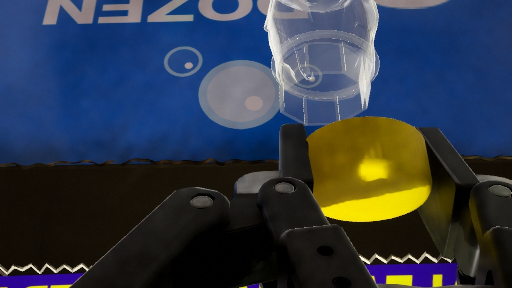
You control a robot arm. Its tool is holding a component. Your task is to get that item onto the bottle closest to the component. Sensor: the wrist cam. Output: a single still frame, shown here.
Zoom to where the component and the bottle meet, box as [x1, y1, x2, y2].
[230, 10, 470, 250]
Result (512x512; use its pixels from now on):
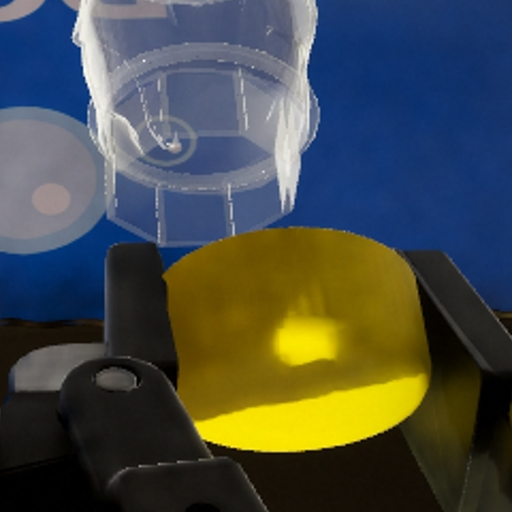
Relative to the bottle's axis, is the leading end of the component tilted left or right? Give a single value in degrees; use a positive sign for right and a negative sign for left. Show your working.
Leading end at [281, 297]
10 mm back along its center line: [289, 363]
If it were straight, that would be at [289, 362]
The difference has a component of 0.3 px left
At about 7.81 px/mm, that's 0.3 / 7.81 = 0.0 mm
Its rear end leans asin(0.0 / 10) = 0° that way
So: 0
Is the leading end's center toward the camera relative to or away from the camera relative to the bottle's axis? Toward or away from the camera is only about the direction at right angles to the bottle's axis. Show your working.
Leading end at [281, 297], bottle at [201, 192]
Gap along the axis ≈ 22.7 mm
Pushed straight on, it lands at [265, 164]
Its miss has a component of 20.5 px toward the camera
Scale that way ≈ 4.12 px/mm
Offset = 20.5 / 4.12 = 5.0 mm
So: Toward
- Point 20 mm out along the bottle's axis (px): [210, 306]
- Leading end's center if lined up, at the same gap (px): [212, 323]
